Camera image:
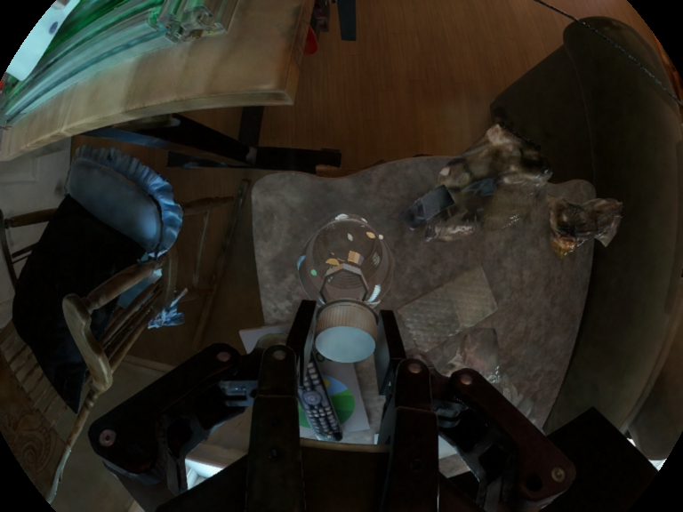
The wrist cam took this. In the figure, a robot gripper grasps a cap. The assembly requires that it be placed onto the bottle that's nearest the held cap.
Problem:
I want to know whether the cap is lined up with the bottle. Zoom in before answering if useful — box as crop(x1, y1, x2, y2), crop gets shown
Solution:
crop(290, 240, 420, 370)
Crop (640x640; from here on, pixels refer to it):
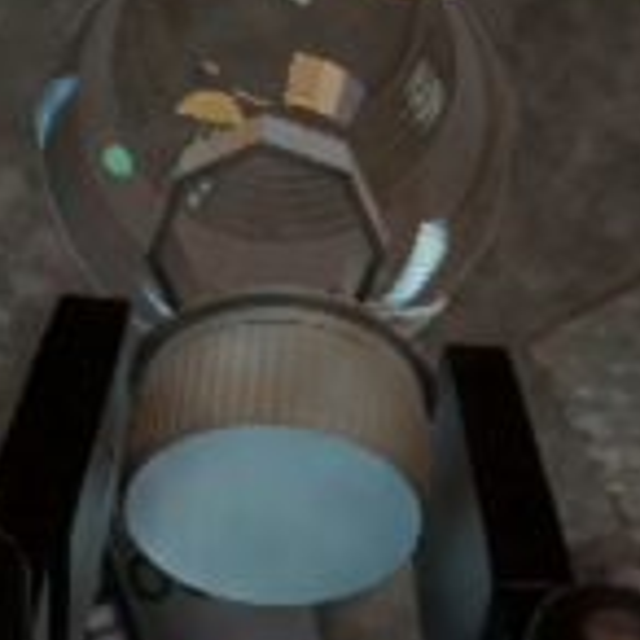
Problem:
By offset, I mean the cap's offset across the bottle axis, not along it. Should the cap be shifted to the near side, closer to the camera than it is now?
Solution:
Yes
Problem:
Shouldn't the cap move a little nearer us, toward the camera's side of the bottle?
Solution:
Yes
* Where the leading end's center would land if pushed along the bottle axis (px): [282, 365]
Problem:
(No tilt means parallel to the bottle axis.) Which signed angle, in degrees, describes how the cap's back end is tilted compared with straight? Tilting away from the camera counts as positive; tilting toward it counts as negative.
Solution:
+21°
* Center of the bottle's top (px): [265, 257]
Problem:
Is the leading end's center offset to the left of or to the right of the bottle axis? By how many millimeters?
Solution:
2.5 mm right
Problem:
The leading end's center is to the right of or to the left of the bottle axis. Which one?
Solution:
Right
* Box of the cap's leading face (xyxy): [128, 283, 437, 496]
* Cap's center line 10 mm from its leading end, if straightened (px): [279, 445]
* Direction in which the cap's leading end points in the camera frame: [0.07, -0.54, 0.84]
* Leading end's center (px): [281, 398]
